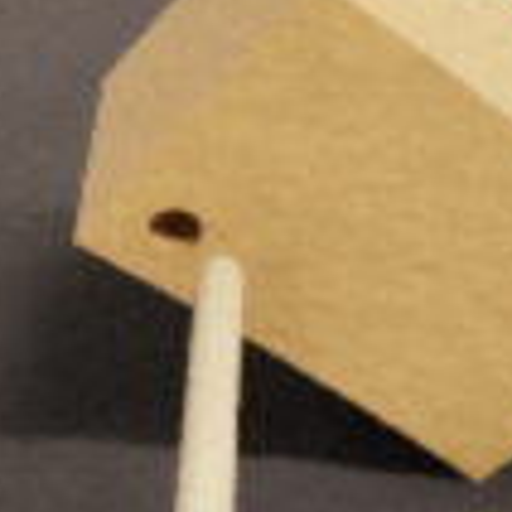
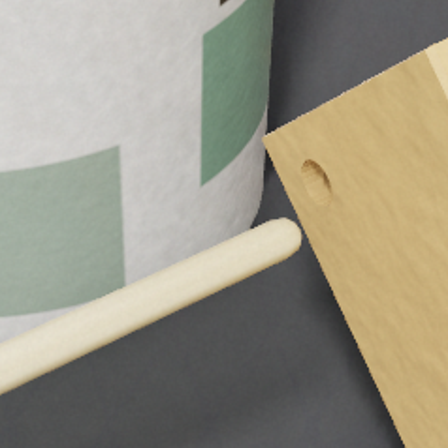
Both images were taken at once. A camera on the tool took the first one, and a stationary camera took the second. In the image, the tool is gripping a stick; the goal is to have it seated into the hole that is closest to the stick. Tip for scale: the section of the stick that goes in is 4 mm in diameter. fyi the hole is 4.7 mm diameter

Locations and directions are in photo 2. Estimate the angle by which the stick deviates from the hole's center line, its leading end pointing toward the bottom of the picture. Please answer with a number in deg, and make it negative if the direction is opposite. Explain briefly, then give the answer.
Leading end at [295, 231]
20 mm back along its center line: [109, 318]
If it were straight, that would be at [111, 314]
The difference has a component of 2.5 px toward the bottom of the picture
At about 11.39 px/mm, that's 2.5 / 11.39 = 0.2 mm
Its tail end leans asin(0.2 / 20) = 1° that way, so its leading end points toward the top of the picture
Answer: -1
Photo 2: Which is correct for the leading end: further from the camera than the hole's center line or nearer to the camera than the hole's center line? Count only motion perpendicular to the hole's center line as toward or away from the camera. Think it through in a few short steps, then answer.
Photo 2: leading end at [295, 231], hole at [317, 183]
Photo 1: leading end at [220, 265], hole at [175, 230]
Let g be the gap along the axis, d the offset away from photo 2's camera, and s the offset downward in photo 2
s ≈ 3.2 mm
In photo 2 it looks 3.6 mm out along the axis: 0.88 g + 0.48 d = 3.6
In photo 1 it looks 4.0 mm across the axis (right is positive): -0.53 d + 0.85 s = 4.0
Solving: g = 5.4 mm, d = -2.4 mm
Answer: Nearer
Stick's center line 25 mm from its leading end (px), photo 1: [207, 464]
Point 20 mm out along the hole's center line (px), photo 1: [162, 368]
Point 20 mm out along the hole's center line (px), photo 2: [136, 263]
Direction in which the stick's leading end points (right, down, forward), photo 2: [0.86, -0.37, 0.36]
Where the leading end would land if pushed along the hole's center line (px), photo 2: [343, 210]
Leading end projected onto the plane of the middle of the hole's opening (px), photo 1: [222, 231]
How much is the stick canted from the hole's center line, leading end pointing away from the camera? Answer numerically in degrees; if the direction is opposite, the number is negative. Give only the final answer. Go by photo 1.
-2
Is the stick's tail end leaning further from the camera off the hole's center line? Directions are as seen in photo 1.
Yes
